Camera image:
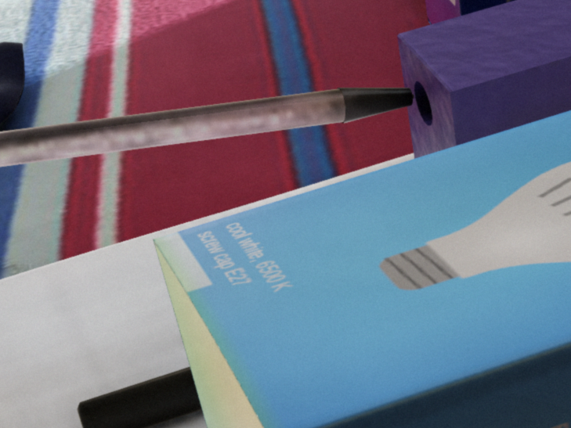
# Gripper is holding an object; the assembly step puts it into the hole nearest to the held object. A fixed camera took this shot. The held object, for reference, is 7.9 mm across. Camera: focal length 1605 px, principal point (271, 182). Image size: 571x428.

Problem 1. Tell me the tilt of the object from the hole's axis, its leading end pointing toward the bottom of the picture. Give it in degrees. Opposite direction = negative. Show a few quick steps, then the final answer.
Leading end at (414, 95)
50 mm back along its center line: (193, 124)
If it were straight, that would be at (199, 159)
The difference has a component of 34.9 px toward the top of the picture
At about 4.63 px/mm, that's 34.9 / 4.63 = 7.5 mm
Its back end leans asin(7.5 / 50) = 9° that way, so its leading end points toward the bottom of the picture
So: 9
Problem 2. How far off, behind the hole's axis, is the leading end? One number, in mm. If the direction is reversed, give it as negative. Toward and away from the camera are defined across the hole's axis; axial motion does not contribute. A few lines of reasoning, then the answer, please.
Leading end at (414, 95), hole at (423, 103)
Gap along the axis ≈ 2.4 mm
Pushed straight in, it lands at (424, 93)
Its miss has a component of 3.7 px toward the viewer
Scale that way ≈ 1.21 px/mm
Offset = 3.7 / 1.21 = 3.1 mm
So: -3.1
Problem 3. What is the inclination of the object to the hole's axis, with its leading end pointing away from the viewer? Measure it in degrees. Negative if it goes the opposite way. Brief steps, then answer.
If it were straight, the object would be seen about 75° from end-on
It's seen about 72° from end-on
Its back end leans 75 - 72 = 3° toward the viewer, so its leading end points away from the viewer
So: 3
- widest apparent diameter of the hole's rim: 46 px
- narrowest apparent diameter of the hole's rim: 12 px
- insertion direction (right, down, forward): [0.94, -0.28, 0.16]
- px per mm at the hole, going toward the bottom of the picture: 4.5
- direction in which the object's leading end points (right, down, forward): [0.97, -0.13, 0.21]
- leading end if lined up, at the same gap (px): (413, 106)
